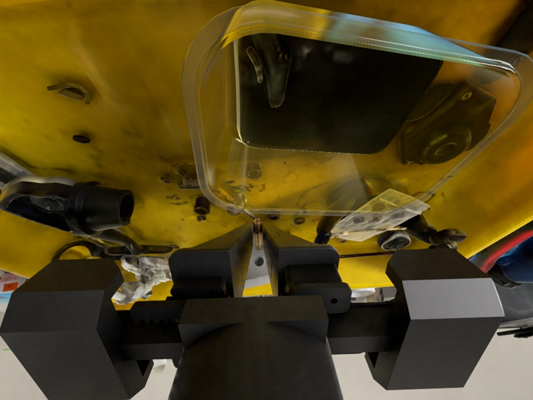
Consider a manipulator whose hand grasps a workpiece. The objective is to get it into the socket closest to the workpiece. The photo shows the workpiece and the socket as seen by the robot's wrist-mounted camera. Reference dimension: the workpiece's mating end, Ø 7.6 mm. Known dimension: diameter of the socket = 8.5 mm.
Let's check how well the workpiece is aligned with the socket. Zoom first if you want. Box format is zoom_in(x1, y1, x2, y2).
zoom_in(210, 210, 310, 310)
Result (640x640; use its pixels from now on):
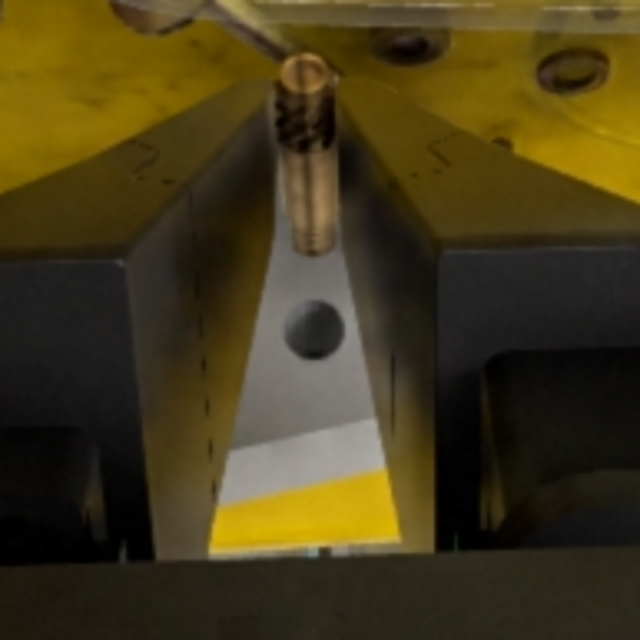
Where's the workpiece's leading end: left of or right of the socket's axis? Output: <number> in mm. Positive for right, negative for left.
-0.2
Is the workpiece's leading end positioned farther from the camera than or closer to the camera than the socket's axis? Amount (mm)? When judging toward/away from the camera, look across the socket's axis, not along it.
Farther, 8.0 mm
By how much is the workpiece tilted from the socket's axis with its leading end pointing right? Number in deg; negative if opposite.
+2
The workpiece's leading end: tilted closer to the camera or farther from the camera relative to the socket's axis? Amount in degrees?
Closer, 11 degrees
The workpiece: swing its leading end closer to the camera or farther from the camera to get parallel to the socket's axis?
Farther
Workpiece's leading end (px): (313, 236)
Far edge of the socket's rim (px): (314, 299)
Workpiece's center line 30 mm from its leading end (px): (305, 89)
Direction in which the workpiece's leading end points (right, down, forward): [0.01, 0.72, 0.69]
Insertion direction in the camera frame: [-0.03, 0.58, 0.81]
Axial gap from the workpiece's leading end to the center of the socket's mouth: 12.9 mm
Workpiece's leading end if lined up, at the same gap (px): (314, 293)
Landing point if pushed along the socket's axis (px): (313, 274)
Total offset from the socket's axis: 8.0 mm
